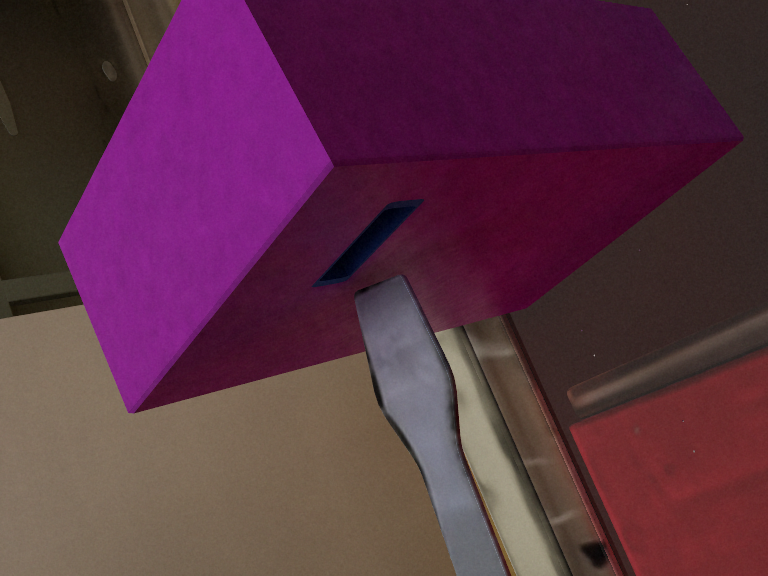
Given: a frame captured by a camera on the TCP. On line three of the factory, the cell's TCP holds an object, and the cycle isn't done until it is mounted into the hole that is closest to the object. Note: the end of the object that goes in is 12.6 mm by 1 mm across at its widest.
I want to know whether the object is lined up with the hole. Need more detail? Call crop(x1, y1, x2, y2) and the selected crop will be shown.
crop(190, 126, 640, 576)
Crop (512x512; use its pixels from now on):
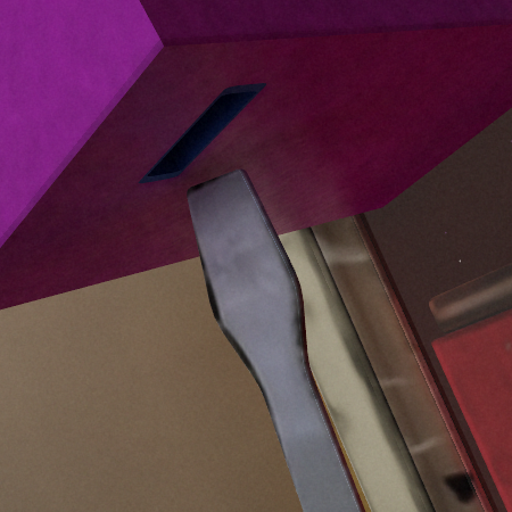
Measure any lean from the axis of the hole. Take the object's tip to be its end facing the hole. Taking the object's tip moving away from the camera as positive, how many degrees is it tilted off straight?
-4°
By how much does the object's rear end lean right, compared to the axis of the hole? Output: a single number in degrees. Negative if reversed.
-8
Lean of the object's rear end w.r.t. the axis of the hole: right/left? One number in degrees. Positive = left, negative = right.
8
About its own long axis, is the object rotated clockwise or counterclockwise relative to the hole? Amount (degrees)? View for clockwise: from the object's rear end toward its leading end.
7° clockwise
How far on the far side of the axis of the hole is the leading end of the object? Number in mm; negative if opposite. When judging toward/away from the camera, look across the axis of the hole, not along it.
9.9
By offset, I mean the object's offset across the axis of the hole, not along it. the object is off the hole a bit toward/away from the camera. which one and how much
away, 9.9 mm
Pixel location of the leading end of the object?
(211,175)
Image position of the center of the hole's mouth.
(200,135)
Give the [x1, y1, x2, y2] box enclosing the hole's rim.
[145, 90, 258, 177]
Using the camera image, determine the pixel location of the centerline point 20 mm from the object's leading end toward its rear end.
(267,326)
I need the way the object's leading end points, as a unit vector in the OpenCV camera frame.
[-0.34, -0.92, 0.22]
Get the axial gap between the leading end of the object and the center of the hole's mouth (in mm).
1.8
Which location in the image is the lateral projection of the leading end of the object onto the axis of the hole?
(206,148)
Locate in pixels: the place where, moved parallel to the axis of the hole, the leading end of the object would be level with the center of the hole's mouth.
(205,163)
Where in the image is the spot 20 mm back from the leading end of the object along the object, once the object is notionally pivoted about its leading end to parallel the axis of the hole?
(286,316)
